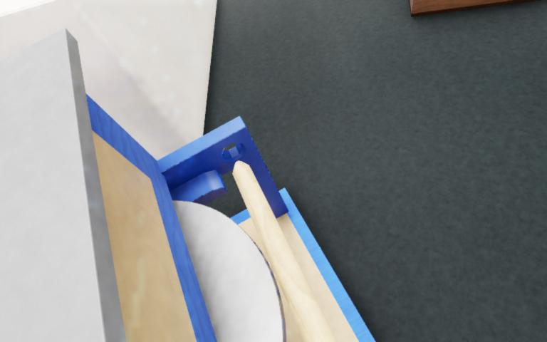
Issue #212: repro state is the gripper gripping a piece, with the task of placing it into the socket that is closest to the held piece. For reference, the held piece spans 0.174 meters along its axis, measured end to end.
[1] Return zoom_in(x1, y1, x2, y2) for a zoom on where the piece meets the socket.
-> zoom_in(200, 110, 300, 210)
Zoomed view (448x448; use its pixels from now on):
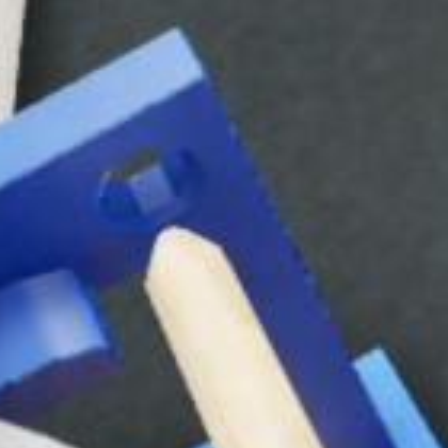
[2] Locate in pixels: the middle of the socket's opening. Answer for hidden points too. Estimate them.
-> (149, 190)
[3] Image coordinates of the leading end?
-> (171, 240)
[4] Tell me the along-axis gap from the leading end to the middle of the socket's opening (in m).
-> 0.008 m
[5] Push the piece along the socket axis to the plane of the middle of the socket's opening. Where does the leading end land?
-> (142, 182)
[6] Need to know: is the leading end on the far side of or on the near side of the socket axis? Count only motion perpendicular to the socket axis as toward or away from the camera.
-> near side
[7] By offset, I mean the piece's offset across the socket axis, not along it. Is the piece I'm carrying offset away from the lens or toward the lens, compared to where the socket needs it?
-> It's offset toward the lens.
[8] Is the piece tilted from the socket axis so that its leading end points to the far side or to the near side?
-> far side
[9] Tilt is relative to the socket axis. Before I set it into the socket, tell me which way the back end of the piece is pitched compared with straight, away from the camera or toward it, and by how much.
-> Toward the camera by 12°
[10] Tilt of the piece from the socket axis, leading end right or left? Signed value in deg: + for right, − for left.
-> 2
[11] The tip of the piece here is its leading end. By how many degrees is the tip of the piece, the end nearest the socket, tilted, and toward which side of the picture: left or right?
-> 2° to the right
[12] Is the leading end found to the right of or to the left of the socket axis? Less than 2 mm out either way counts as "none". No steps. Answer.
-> none
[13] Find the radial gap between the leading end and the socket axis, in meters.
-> 0.002 m
